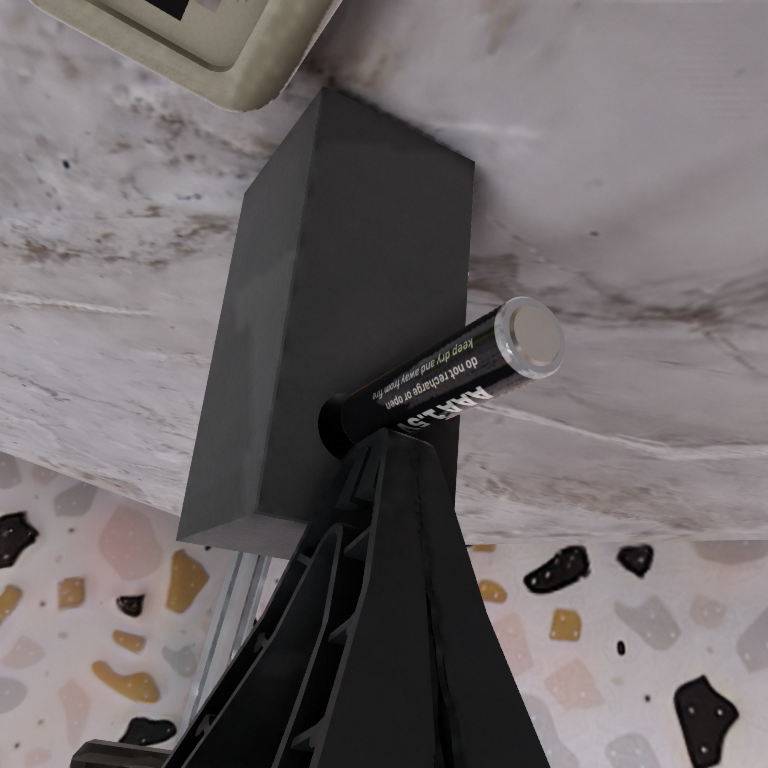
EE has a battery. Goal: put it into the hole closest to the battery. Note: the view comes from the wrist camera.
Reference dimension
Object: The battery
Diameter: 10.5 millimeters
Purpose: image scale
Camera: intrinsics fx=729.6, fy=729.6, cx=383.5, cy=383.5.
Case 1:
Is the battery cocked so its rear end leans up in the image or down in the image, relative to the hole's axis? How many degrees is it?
Up, 1.0 degrees
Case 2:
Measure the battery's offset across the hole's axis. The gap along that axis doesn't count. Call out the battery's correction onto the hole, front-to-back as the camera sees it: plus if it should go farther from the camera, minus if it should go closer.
-1.6 mm
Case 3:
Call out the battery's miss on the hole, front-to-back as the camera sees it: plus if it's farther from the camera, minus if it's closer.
+1.6 mm
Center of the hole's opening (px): (350, 427)
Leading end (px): (363, 422)
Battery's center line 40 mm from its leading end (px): (512, 346)
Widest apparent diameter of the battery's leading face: 58 px
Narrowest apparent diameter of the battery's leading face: 49 px
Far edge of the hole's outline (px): (377, 414)
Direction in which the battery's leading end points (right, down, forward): [-0.50, 0.29, 0.82]
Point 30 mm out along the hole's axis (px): (452, 379)
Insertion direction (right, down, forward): [-0.51, 0.27, 0.82]
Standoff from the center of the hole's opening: 1.8 mm
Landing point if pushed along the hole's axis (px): (358, 424)
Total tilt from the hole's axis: 1.1 degrees
